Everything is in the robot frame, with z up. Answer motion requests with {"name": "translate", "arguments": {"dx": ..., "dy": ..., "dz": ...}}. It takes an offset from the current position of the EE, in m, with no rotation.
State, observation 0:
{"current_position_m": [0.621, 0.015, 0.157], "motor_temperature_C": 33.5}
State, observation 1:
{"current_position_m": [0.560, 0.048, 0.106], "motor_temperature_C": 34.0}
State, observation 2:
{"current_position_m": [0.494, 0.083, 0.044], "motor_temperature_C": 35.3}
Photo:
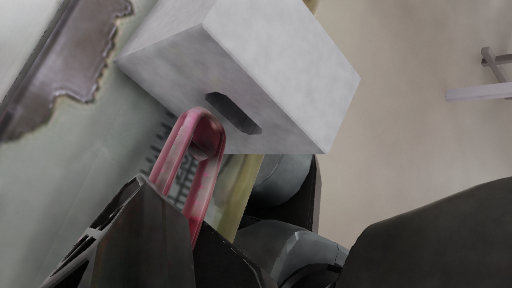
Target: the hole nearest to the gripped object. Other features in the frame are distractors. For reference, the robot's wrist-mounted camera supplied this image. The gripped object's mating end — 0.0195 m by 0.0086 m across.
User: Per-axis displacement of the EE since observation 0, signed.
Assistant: [-0.127, 0.068, -0.113]
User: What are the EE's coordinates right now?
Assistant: [0.494, 0.083, 0.044]
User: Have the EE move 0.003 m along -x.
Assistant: {"name": "translate", "arguments": {"dx": -0.003, "dy": 0.000, "dz": 0.000}}
